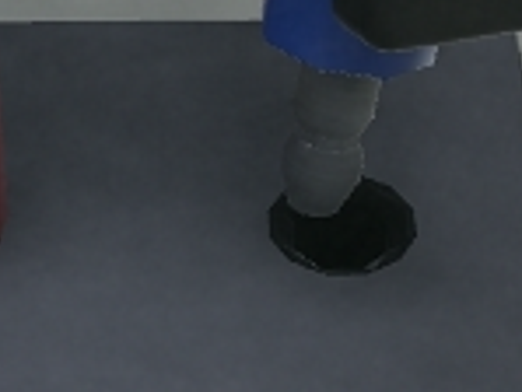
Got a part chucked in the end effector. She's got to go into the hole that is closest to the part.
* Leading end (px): (312, 206)
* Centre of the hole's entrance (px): (341, 223)
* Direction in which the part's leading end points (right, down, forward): [-0.17, 0.88, 0.45]
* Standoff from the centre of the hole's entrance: 7 mm
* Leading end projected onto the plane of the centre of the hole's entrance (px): (310, 255)
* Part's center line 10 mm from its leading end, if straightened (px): (315, 129)
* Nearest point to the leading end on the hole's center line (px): (344, 174)

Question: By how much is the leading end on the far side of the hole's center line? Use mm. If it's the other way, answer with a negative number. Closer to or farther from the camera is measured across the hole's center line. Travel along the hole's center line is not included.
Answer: -5

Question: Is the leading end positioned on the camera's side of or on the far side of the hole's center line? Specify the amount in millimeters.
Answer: 5 mm to the camera's side

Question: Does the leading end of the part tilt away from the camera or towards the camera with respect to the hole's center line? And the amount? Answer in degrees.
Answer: 15° towards

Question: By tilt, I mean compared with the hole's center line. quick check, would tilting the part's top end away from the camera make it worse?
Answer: yes

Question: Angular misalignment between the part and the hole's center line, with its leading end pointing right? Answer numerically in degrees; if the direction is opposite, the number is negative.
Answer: -8
